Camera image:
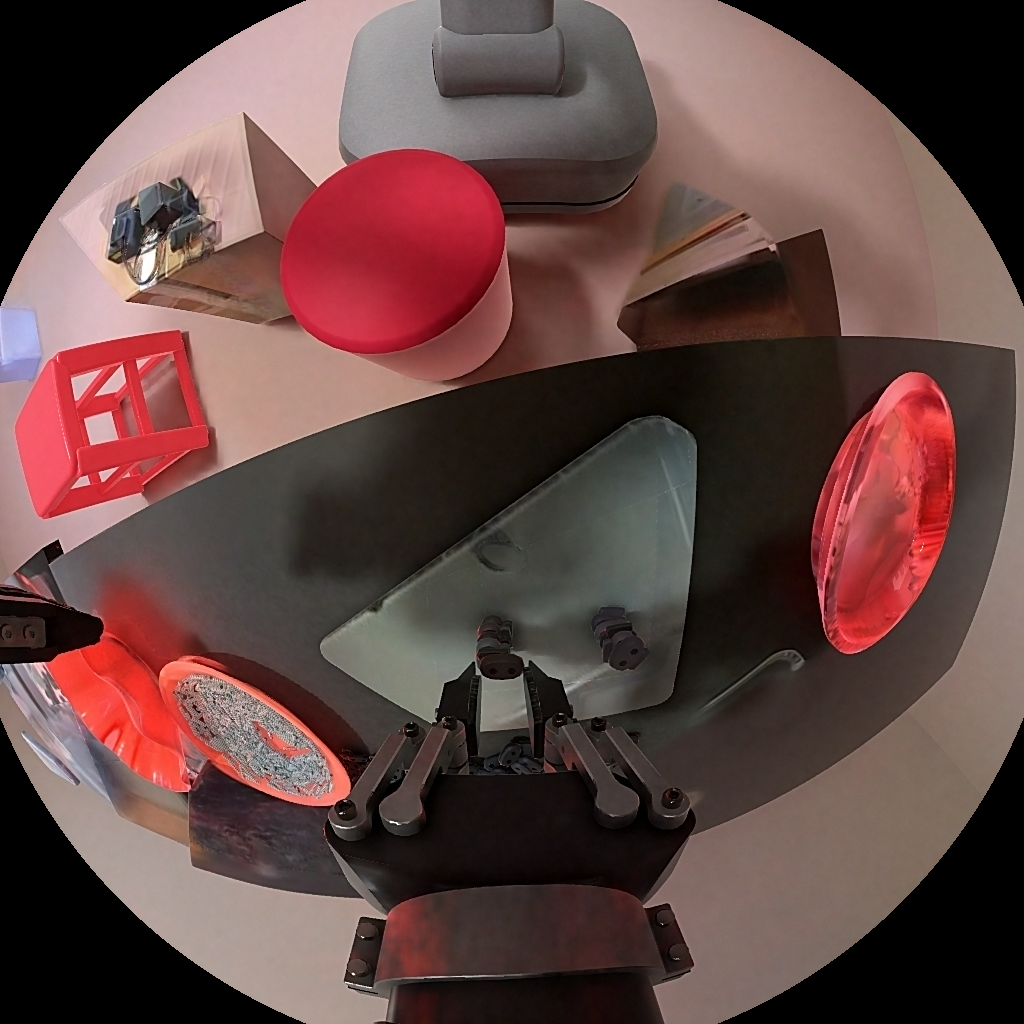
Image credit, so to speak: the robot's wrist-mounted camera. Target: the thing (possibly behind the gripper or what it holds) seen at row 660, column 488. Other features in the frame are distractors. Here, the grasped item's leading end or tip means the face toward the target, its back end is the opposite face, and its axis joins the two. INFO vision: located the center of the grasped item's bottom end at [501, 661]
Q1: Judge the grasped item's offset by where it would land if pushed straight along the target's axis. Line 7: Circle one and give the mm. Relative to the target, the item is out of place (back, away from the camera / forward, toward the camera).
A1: Forward, toward the camera, 2.8 mm
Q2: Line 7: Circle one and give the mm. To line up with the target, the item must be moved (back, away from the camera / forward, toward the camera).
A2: Back, away from the camera, 2.8 mm
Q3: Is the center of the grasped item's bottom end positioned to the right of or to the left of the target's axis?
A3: Right
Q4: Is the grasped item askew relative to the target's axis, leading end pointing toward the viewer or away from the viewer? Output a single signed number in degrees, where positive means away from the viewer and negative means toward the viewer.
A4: 1
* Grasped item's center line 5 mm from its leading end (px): [502, 668]
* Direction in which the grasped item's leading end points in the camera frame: [-0.06, -0.31, 0.95]
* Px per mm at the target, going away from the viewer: 1.4
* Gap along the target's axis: 4.7 mm
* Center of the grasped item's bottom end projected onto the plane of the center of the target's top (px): [501, 656]
